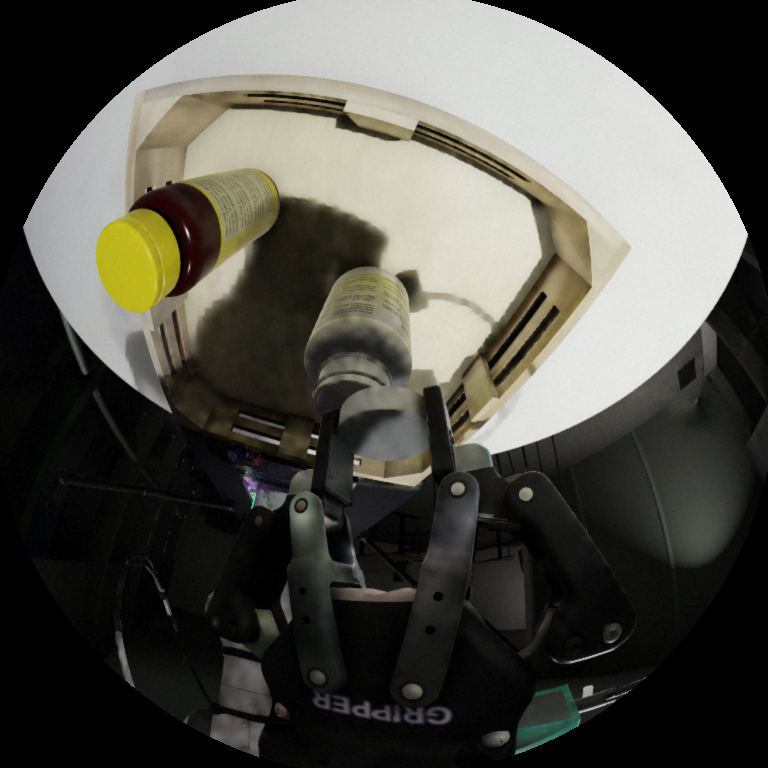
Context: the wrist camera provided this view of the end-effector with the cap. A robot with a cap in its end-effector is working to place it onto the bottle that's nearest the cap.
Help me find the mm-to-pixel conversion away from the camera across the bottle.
1.4
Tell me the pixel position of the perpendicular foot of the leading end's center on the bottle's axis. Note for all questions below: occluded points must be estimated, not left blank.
(348, 418)
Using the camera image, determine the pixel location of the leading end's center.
(387, 417)
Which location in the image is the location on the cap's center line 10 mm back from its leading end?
(386, 437)
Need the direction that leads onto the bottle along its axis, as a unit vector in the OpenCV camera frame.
[0.05, -0.71, 0.70]
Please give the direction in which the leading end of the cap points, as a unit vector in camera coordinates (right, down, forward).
[0.03, -0.72, 0.69]
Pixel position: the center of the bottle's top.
(350, 407)
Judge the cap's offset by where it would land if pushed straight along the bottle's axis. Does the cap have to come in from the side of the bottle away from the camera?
No
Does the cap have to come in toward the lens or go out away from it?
out
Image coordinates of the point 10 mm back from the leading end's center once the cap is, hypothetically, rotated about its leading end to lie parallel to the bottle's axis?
(386, 436)
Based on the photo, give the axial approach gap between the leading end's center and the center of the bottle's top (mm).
6.1
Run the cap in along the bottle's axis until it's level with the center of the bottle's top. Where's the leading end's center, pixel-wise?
(387, 406)
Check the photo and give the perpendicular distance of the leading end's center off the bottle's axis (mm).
17.0
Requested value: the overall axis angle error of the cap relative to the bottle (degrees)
1
